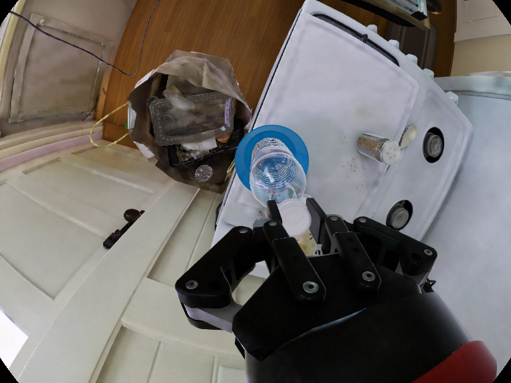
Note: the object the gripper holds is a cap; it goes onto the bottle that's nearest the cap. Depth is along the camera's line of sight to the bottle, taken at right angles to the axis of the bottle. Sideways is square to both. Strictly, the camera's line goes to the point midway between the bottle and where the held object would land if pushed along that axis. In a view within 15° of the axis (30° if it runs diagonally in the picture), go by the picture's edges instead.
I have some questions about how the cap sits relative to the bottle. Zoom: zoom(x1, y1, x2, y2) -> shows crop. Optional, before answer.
zoom(230, 170, 330, 270)
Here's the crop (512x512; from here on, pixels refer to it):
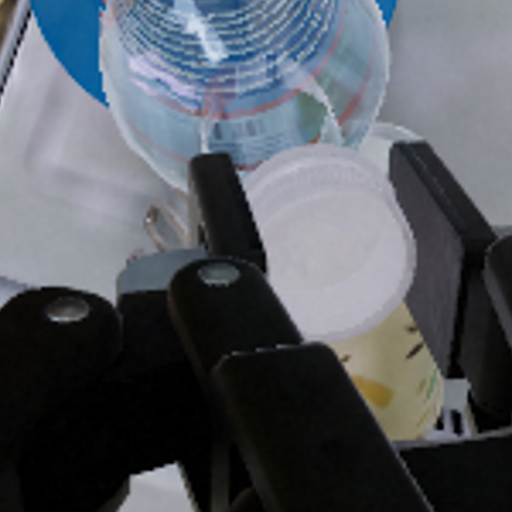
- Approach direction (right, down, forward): [-0.01, -0.37, 0.93]
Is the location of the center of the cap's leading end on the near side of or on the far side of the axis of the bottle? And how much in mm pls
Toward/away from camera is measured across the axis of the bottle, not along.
Far side, 5.0 mm
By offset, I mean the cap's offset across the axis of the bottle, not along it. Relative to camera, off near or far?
Far
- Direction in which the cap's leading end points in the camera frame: [-0.04, -0.36, 0.93]
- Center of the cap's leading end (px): (311, 226)
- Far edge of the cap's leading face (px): (335, 297)
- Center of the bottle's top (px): (273, 151)
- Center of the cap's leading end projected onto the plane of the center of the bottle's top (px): (293, 172)
